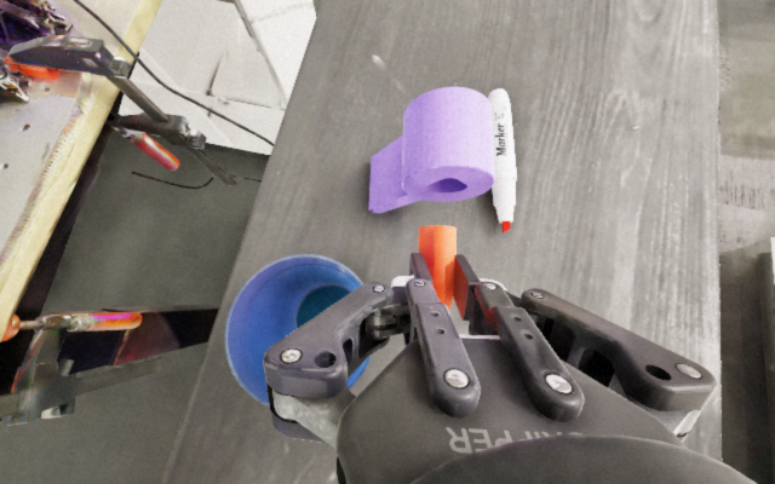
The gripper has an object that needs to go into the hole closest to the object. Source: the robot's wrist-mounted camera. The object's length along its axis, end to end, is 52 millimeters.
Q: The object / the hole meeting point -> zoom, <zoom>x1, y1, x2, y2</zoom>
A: <zoom>340, 150, 540, 350</zoom>
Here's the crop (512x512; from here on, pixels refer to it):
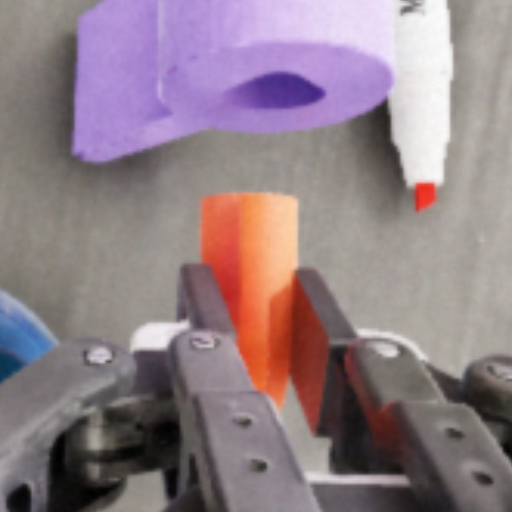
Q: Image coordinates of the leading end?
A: [249, 199]
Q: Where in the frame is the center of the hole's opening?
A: [273, 94]
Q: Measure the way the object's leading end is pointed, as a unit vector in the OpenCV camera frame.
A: [0.04, -0.99, 0.14]
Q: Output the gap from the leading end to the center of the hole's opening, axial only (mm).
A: 26.4 mm
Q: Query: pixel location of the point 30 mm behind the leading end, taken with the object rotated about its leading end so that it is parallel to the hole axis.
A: [249, 326]
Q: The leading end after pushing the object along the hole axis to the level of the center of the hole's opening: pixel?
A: [249, 94]
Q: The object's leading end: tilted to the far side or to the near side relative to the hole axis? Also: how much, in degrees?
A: Near side, 3°
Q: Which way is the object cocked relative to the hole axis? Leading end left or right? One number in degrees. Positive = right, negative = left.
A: 1
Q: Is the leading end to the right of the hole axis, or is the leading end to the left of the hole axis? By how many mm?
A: Left, 5.8 mm
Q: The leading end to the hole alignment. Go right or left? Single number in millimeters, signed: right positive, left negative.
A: 5.8
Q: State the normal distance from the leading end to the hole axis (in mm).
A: 5.8 mm
